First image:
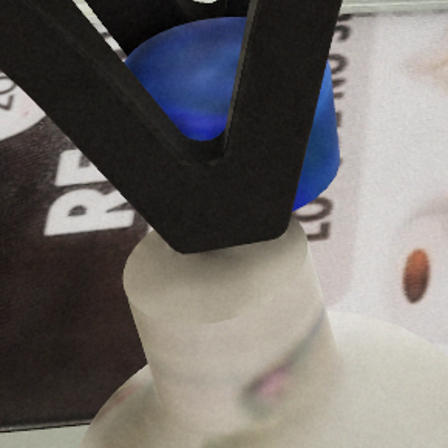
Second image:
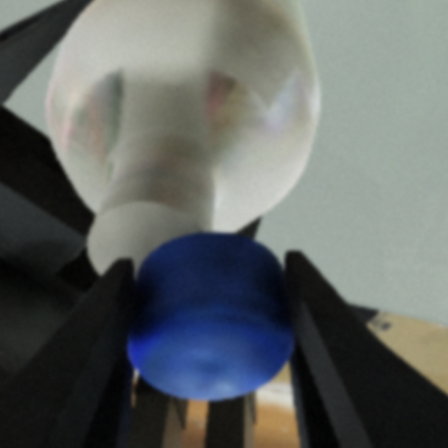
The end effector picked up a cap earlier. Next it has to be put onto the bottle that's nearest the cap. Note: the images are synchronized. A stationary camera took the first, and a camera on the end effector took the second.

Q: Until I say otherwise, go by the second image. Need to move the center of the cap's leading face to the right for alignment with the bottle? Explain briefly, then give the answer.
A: Leading end at (210, 284), bottle at (148, 251)
Gap along the axis ≈ 4.8 mm
Pushed straight on, it lands at (212, 266)
Its miss has a component of 65.6 px to the right
Scale that way ≈ 5.08 px/mm
Offset = 65.6 / 5.08 = 12.9 mm
So: no
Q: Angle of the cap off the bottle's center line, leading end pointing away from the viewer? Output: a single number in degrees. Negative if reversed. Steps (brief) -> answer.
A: If it were straight, the cap would be seen about 45° from end-on
It's seen about 51° from end-on
Its rear end leans 51 - 45 = 6° away from the viewer, so its leading end points toward the viewer
So: -6
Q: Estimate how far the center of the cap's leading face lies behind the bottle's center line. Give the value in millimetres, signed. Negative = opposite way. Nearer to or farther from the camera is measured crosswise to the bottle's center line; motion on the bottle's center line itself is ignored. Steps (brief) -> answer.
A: The second image: leading end at (210, 284), bottle at (148, 251)
The first image: leading end at (231, 167), bottle at (215, 261)
Let g be the gap along the axis, d the offset away from the second image's camera, and s the offset to the right in the second image
s ≈ 12.9 mm
In the second image it looks 3.2 mm out along the axis: 0.68 g + 0.73 d - 0.06 s = 3.2
In the first image it looks 11.0 mm out along the axis: 0.79 g - 0.22 d + 0.58 s = 11.0
Solving: g = 4.7 mm, d = 1.0 mm
So: 1.0
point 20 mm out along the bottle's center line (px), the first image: (178, 139)
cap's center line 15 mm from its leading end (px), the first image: (218, 68)
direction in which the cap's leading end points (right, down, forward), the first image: [0.10, 0.83, 0.55]
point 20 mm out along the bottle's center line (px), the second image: (126, 337)
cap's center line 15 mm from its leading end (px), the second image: (212, 358)
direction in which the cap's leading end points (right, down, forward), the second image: [-0.07, -0.53, 0.85]
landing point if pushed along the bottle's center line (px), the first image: (239, 195)
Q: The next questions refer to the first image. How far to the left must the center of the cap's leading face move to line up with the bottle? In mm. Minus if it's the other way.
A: 5.4
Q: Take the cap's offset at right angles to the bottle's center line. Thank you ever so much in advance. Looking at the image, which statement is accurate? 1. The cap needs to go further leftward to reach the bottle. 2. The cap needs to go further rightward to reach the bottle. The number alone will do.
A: 1
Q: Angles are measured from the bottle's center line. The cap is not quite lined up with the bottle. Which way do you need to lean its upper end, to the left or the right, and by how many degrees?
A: To the left, 7°
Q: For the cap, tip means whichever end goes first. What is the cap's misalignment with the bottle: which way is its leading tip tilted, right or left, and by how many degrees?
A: Left, 7 degrees
